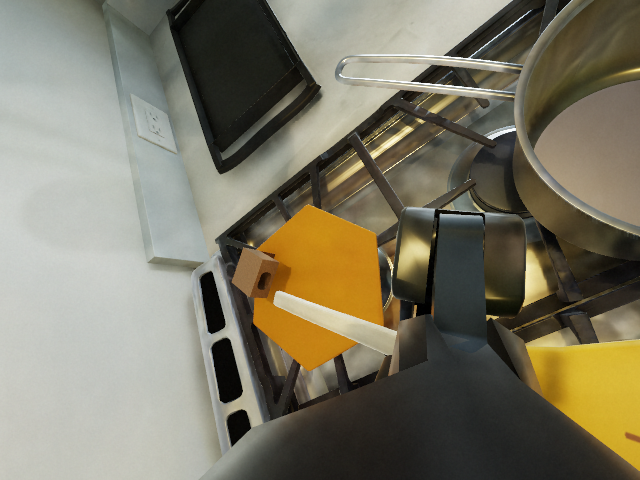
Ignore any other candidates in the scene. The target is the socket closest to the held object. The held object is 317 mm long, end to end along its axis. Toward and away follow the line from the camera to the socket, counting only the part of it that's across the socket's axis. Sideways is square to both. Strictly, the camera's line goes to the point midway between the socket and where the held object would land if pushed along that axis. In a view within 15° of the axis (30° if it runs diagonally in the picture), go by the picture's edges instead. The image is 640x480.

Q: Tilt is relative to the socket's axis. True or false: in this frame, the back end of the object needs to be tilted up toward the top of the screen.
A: False
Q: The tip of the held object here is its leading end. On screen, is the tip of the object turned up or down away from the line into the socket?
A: down
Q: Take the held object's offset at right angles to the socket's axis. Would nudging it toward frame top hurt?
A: No
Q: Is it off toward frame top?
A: No
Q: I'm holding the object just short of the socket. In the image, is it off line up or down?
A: down
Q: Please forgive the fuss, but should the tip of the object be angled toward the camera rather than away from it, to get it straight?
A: Yes
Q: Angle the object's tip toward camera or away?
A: toward
